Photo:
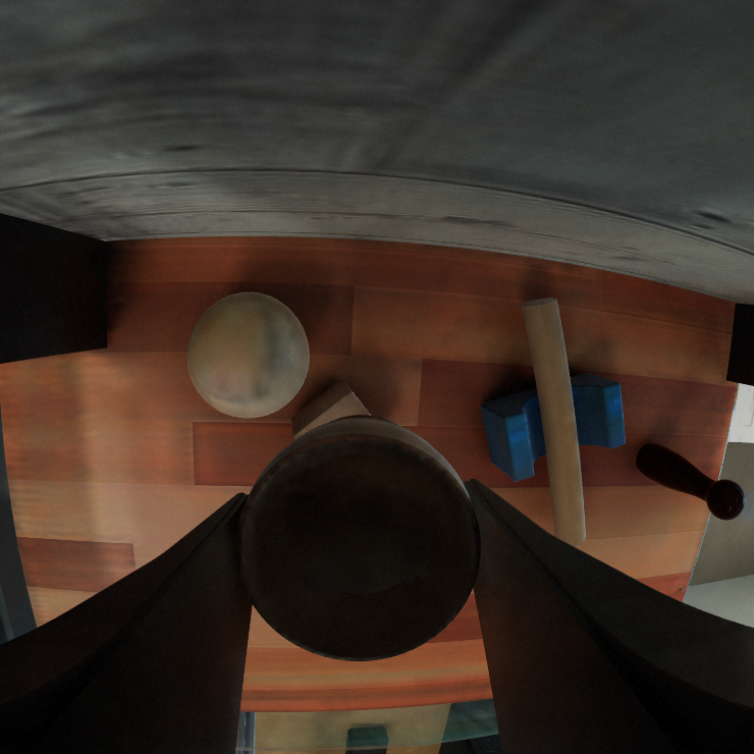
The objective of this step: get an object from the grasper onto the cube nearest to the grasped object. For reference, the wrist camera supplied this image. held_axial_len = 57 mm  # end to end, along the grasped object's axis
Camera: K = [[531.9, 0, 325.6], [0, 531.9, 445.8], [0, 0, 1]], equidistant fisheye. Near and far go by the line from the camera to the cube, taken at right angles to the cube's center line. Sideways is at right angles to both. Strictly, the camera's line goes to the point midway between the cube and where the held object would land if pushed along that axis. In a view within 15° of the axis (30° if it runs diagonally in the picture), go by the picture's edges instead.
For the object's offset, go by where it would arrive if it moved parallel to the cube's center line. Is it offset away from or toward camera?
Toward
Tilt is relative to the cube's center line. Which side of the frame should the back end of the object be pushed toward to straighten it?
Right
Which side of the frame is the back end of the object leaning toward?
Left
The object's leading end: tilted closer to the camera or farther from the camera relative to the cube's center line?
farther
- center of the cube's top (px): [344, 443]
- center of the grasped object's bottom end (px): [361, 484]
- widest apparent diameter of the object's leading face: 140 px
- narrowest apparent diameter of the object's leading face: 135 px
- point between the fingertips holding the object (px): [354, 498]
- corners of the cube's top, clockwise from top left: [291, 435], [352, 390], [396, 449], [337, 492]
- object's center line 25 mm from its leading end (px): [360, 509]
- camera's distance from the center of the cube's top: 20.3 cm
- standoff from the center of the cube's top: 50 mm
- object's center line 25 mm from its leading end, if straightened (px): [375, 519]
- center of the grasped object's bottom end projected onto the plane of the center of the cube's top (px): [341, 439]
